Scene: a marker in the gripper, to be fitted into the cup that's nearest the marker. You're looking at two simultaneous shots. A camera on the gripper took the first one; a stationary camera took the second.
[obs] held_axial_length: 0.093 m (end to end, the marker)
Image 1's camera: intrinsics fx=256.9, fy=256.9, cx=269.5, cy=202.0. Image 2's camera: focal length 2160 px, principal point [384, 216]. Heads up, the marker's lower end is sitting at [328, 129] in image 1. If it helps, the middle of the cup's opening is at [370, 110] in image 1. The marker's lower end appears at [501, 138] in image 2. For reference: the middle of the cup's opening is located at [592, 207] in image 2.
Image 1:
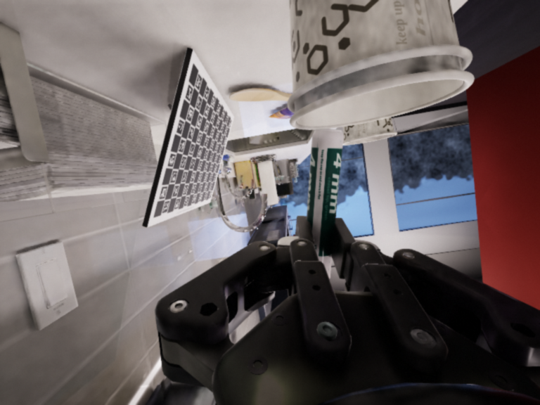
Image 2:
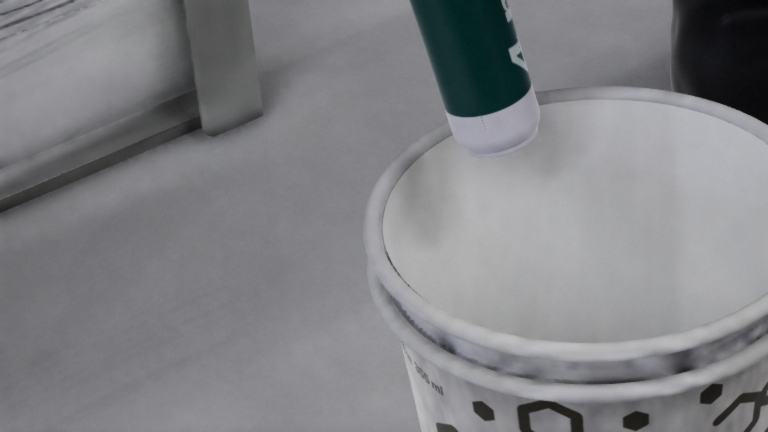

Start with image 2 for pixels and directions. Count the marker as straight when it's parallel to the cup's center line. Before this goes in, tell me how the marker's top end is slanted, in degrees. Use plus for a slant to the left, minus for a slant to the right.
+13°

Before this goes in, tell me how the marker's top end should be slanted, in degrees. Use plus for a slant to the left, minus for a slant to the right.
-13°

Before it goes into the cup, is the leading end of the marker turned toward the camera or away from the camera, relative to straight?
toward

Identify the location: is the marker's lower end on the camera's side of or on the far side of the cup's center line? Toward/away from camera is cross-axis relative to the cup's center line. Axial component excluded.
far side

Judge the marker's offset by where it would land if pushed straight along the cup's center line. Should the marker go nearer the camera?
Yes
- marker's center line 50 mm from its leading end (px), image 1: [321, 213]
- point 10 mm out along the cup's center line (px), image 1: [372, 128]
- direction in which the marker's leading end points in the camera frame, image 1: [0.03, -0.97, -0.22]
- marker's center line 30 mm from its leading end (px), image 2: [459, 5]
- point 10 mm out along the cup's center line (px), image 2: [591, 164]
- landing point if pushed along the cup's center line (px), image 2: [502, 163]
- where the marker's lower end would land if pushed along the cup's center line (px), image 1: [326, 119]
